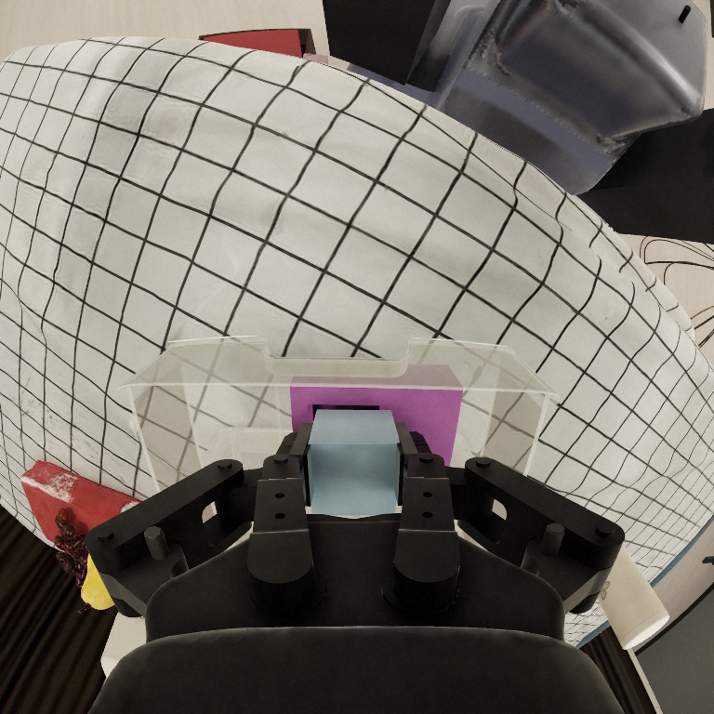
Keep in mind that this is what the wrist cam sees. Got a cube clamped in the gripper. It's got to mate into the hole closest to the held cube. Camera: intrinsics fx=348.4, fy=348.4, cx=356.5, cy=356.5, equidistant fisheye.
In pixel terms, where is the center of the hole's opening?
(345, 437)
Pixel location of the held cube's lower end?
(353, 442)
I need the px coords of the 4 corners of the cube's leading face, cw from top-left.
(316, 409), (391, 409), (387, 472), (318, 472)
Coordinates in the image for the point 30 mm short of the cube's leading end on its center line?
(353, 475)
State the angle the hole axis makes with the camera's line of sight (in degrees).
32.7 degrees
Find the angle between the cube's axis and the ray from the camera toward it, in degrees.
27.1 degrees
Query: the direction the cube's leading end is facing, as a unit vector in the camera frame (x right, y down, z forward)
[-0.01, -0.22, 0.97]
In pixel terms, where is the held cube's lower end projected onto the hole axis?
(344, 443)
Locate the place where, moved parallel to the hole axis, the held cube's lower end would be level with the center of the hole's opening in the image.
(353, 437)
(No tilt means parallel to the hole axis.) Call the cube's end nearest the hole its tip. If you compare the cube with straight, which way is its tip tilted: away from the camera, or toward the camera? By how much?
Away from the camera, 6.5 degrees
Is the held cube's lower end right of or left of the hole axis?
right
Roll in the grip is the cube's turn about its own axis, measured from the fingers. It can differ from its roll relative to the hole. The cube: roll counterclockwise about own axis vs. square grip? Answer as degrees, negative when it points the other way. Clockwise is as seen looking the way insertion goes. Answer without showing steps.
-1.0
